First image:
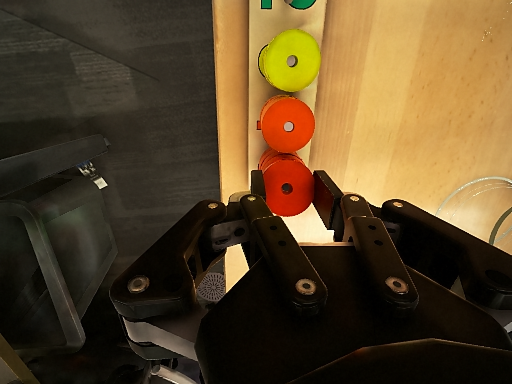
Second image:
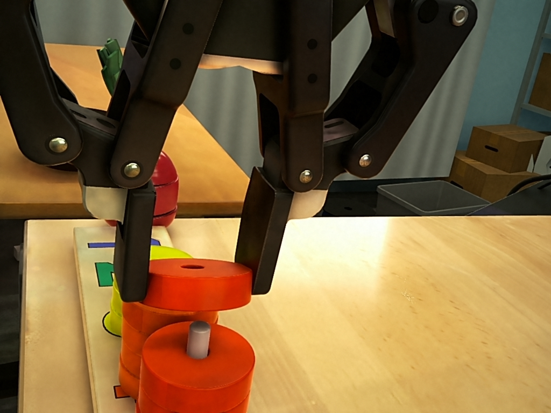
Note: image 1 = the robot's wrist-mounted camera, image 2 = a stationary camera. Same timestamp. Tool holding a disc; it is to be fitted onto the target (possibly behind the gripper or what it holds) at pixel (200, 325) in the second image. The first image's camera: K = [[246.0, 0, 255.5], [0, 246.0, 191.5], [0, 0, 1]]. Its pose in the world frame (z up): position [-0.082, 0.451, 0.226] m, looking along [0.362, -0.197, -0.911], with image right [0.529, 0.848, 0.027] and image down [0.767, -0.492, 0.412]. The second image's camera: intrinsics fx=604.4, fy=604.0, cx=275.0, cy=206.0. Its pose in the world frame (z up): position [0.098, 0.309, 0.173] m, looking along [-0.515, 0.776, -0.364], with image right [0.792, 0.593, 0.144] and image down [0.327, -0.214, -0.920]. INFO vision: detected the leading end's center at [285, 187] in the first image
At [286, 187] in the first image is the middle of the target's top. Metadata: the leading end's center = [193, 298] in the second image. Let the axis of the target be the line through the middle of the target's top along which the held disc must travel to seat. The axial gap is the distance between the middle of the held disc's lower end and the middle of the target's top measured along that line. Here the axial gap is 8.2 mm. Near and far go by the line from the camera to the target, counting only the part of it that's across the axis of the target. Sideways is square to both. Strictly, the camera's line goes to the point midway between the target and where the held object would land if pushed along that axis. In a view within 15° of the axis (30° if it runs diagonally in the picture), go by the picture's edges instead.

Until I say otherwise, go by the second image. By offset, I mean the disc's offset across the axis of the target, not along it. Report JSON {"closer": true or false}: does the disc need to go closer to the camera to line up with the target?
{"closer": true}
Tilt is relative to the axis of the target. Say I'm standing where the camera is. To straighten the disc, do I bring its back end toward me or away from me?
Toward
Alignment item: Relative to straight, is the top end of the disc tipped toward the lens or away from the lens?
The top end is tipped 18.5° away from the lens.
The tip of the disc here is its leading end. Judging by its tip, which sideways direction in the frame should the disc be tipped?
Left
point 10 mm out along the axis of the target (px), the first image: [288, 192]
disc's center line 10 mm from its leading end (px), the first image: [287, 188]
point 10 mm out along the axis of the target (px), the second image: [203, 298]
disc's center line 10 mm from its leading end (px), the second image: [194, 267]
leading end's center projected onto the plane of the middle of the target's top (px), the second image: [190, 320]
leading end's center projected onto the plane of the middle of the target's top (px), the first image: [283, 182]
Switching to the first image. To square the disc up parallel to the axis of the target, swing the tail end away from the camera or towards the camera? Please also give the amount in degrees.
away, 16.9°
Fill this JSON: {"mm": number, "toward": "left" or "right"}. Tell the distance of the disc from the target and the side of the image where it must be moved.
{"mm": 1.0, "toward": "right"}
